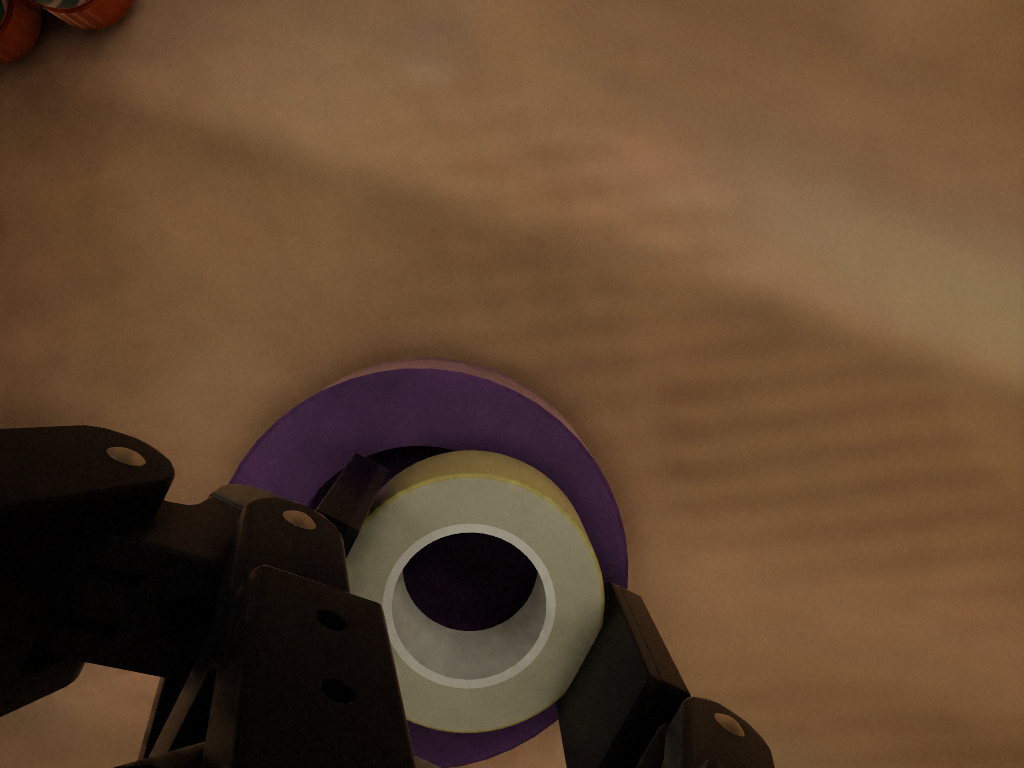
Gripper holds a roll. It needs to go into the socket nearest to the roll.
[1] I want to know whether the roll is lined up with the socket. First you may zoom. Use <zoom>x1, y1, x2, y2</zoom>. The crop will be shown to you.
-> <zoom>60, 178, 650, 768</zoom>
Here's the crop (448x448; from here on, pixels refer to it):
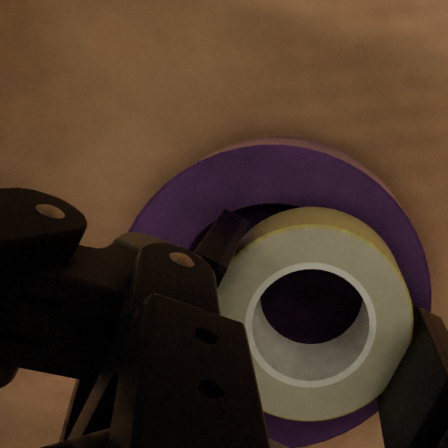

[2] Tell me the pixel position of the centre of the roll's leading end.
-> (311, 295)

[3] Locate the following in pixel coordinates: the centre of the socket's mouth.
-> (273, 303)

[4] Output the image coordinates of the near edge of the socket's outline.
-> (286, 204)

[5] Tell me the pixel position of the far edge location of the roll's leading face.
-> (299, 380)

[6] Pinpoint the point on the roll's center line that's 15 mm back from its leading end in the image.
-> (311, 319)

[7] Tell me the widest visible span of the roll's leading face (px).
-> 182 px

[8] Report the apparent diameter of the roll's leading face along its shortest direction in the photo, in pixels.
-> 173 px

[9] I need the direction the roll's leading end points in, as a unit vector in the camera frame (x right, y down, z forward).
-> [-0.05, -0.13, 0.99]

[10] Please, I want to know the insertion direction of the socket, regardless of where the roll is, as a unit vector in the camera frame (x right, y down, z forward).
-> [-0.04, -0.12, 0.99]

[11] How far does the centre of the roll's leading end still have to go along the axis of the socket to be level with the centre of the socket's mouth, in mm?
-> 1.6 mm

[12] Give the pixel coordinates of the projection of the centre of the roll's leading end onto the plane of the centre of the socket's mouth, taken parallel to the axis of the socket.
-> (311, 292)

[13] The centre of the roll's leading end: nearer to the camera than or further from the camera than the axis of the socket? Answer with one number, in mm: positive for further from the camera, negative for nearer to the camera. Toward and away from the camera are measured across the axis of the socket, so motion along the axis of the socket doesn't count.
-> -3.9

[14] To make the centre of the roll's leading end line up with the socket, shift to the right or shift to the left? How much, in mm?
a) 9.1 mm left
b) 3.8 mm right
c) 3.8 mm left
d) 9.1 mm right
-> a

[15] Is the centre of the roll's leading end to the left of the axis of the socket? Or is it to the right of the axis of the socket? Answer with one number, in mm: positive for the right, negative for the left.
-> +9.1

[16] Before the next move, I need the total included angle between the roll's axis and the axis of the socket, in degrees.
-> 1 deg
